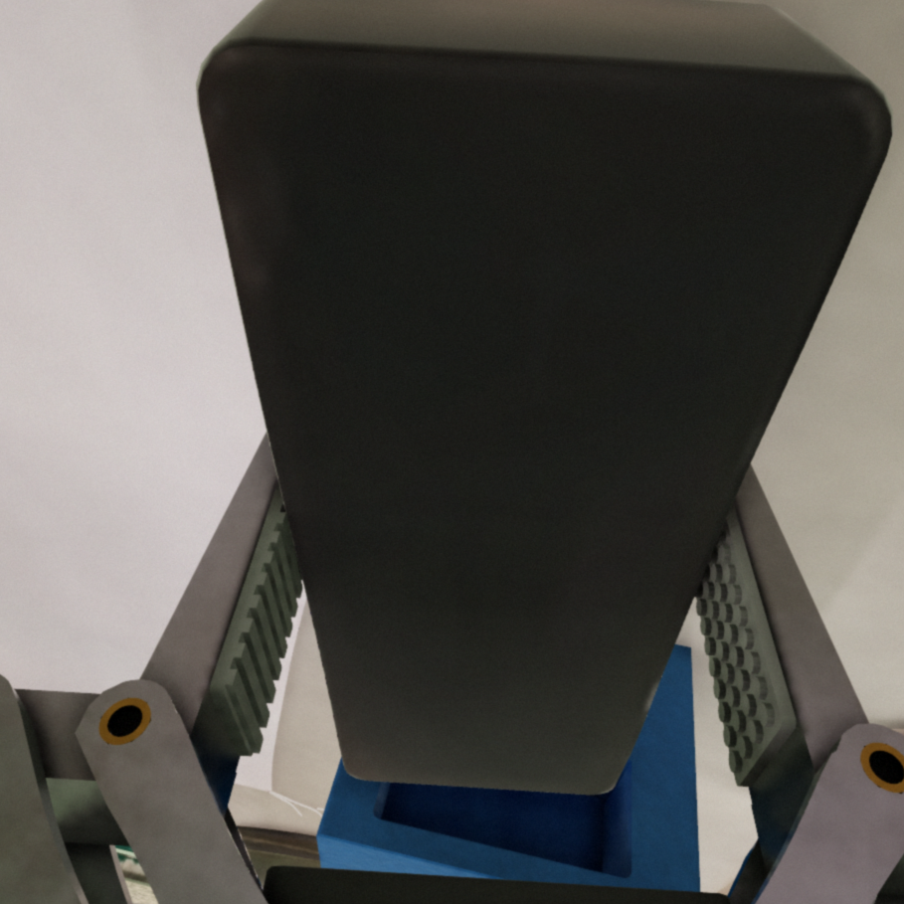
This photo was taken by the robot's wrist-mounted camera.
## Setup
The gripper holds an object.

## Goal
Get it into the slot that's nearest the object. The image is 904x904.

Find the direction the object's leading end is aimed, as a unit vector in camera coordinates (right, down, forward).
[-0.03, 0.73, 0.69]
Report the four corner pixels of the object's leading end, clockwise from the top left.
(372, 676), (593, 689), (602, 797), (356, 782)
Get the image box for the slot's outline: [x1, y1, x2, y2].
[371, 703, 634, 879]
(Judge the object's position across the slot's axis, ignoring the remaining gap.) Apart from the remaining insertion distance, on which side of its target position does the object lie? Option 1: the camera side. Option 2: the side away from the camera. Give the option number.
2
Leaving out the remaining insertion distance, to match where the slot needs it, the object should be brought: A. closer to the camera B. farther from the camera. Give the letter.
A
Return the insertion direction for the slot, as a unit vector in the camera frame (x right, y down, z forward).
[-0.10, 0.71, 0.70]
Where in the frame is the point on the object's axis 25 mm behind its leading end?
(484, 691)
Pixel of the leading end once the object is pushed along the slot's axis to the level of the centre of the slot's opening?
(472, 767)
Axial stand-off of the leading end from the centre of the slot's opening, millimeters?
24.7 mm
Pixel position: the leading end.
(480, 733)
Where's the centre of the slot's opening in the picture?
(509, 785)
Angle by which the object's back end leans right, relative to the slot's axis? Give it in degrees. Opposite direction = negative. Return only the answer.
-4.1
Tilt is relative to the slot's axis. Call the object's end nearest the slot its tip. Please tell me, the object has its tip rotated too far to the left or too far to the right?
Too far to the right.
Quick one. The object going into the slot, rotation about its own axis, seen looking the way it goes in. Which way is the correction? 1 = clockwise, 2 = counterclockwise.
1
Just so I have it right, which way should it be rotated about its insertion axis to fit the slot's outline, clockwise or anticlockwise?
Clockwise
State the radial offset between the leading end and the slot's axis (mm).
12.5
